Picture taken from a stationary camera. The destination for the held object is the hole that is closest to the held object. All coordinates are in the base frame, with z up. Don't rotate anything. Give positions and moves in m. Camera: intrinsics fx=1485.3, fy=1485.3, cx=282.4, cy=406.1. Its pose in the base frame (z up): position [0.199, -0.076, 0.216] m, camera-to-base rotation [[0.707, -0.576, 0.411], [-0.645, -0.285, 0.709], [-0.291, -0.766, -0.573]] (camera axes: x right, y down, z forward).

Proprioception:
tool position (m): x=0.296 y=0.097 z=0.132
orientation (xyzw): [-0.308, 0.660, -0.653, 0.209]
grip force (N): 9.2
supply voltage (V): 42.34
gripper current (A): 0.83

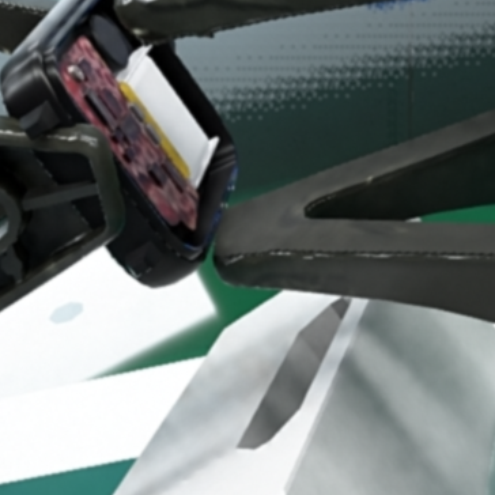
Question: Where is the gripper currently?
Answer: x=0.296 y=0.097 z=0.132
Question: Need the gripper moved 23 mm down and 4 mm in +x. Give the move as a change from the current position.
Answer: x=0.004 y=0.000 z=-0.023
